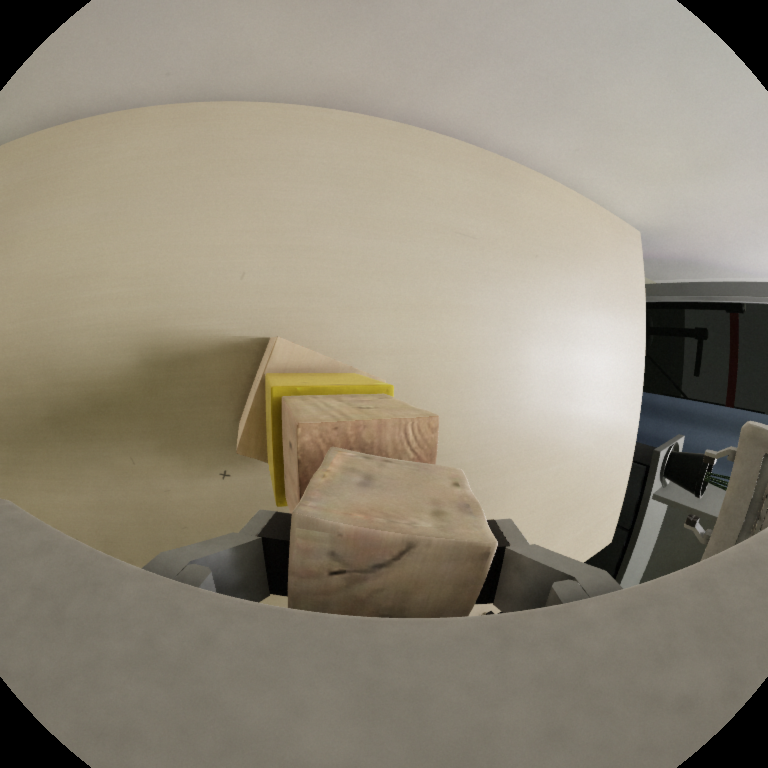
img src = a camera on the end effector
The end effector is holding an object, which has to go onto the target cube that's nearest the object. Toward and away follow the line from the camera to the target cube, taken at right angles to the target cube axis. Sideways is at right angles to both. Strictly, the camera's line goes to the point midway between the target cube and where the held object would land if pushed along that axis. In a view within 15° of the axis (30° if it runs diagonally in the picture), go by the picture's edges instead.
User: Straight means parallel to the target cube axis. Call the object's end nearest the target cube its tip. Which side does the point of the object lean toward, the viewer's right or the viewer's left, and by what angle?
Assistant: The viewer's right, 20°
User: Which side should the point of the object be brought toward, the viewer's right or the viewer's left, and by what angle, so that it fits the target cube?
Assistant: The viewer's left, 20°
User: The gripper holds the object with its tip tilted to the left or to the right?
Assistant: The tip is tilted to the right.
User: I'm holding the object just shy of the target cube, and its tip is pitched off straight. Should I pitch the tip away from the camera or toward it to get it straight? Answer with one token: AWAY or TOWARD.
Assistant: TOWARD
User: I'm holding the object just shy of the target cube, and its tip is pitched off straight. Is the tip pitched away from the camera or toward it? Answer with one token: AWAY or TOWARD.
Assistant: AWAY
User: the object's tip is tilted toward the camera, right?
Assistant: no
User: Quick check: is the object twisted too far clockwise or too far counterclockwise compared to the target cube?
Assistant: clockwise
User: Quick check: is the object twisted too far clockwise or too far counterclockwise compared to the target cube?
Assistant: clockwise
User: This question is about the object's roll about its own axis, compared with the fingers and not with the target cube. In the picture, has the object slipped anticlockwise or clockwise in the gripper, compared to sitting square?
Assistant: clockwise
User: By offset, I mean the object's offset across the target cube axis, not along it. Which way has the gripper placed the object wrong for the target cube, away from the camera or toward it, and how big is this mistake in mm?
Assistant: Away from the camera, 3.2 mm.
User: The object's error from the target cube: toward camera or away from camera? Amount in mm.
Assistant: Away from camera, 3.2 mm.
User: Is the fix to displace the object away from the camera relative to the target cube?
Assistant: No
